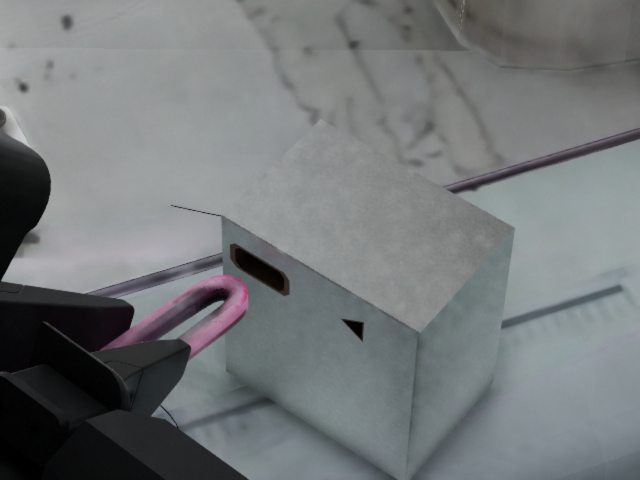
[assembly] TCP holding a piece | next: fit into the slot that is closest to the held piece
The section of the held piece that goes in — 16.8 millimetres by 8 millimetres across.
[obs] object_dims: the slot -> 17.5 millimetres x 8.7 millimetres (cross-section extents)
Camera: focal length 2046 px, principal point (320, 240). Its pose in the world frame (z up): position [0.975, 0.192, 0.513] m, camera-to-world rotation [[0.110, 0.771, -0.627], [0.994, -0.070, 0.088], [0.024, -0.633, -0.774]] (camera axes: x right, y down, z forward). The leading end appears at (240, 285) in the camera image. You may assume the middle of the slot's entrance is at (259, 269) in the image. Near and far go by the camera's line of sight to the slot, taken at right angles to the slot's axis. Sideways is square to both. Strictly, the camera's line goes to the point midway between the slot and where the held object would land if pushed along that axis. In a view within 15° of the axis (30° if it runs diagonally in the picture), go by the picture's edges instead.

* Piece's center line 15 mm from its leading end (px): (202, 314)
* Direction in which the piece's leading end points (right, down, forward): [0.68, -0.52, 0.52]

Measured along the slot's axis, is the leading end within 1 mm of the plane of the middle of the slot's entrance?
No
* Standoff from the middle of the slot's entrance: 8.6 mm
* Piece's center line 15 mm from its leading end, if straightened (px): (206, 319)
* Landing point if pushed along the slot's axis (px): (259, 266)

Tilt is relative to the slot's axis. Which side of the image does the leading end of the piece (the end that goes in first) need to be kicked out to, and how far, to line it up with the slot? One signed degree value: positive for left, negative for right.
7°

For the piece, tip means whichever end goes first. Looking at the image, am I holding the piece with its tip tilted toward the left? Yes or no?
No

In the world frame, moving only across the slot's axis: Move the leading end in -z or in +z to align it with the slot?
-z

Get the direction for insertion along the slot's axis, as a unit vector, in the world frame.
[-0.73, 0.68, 0.00]

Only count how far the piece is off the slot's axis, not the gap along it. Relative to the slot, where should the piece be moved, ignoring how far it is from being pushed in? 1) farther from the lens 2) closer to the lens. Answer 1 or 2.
1

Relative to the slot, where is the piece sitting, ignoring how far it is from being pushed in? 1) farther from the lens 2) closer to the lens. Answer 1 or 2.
2

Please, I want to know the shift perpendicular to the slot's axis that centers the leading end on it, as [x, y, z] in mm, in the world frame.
[0.0, 0.0, -1.6]

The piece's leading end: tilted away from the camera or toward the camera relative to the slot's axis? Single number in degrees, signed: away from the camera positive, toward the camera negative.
0

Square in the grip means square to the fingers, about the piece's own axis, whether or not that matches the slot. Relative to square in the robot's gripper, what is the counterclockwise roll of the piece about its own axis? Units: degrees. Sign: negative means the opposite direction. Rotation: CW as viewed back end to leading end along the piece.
+1

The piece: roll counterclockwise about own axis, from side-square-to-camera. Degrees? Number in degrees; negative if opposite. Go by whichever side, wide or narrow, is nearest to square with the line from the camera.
+36
